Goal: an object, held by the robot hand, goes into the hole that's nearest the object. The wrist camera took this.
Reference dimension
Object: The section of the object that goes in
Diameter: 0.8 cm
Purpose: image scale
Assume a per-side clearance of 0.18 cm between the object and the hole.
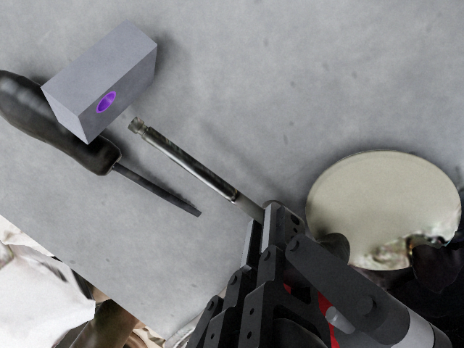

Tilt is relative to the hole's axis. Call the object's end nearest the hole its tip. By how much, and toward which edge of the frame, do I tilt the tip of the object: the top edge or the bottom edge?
3.2° toward the top edge
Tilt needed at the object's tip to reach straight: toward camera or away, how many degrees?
Away, 7.4°
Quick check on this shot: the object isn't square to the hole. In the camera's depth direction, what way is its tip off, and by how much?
Toward the camera, 7.4°
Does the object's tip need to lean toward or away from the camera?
It needs to lean away from the camera.
